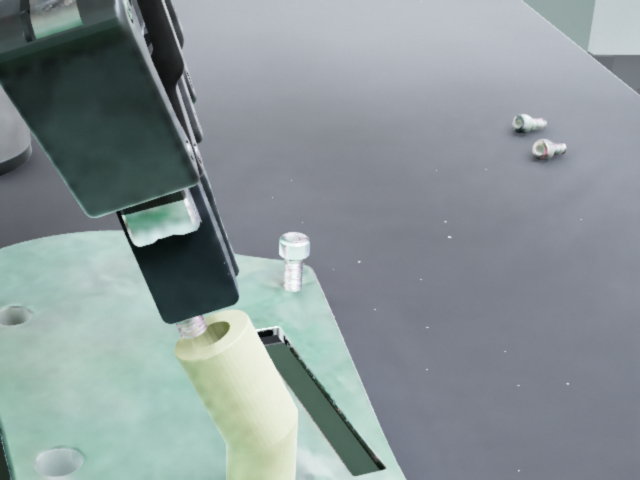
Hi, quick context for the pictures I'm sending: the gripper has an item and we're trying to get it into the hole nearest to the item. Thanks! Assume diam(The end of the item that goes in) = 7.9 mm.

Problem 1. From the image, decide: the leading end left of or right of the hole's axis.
Left

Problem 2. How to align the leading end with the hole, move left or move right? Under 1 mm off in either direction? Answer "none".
Right

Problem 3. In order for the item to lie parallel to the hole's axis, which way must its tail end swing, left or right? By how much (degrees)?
Left, 5 degrees

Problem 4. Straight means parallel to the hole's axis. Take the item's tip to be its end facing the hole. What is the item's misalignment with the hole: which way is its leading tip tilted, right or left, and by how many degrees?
Left, 5 degrees

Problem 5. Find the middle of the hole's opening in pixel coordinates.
[210, 334]

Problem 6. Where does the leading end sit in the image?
[194, 330]

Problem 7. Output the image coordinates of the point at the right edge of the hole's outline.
[229, 323]

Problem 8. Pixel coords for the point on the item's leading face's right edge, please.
[207, 324]

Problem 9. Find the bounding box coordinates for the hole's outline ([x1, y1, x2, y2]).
[191, 321, 230, 347]

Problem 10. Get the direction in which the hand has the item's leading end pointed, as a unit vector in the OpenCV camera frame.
[0.31, 0.86, 0.41]

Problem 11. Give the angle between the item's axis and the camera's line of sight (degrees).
64 degrees

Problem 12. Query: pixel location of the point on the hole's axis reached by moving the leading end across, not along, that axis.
[205, 324]

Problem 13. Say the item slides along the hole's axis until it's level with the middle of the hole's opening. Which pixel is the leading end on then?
[199, 340]
